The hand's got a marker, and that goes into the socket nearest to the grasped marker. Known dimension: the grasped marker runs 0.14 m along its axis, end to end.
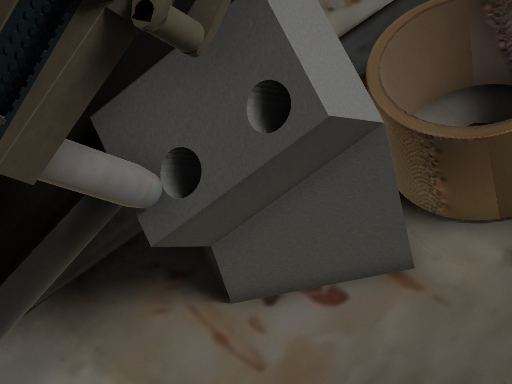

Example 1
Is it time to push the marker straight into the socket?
No. Tilt the marker's back end 8° down in the image and 6° farther from the camera, pivoting on its leading end. Move the marker 6.8 mm up in the image and 11.0 mm closer to the camera. Then slide it straight in.
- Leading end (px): (148, 191)
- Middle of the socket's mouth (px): (180, 173)
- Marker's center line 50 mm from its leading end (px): (69, 166)
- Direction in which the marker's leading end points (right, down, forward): [0.45, 0.16, 0.88]
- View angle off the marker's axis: 32°
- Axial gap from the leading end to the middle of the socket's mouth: 3.8 mm
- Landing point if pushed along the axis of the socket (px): (154, 191)
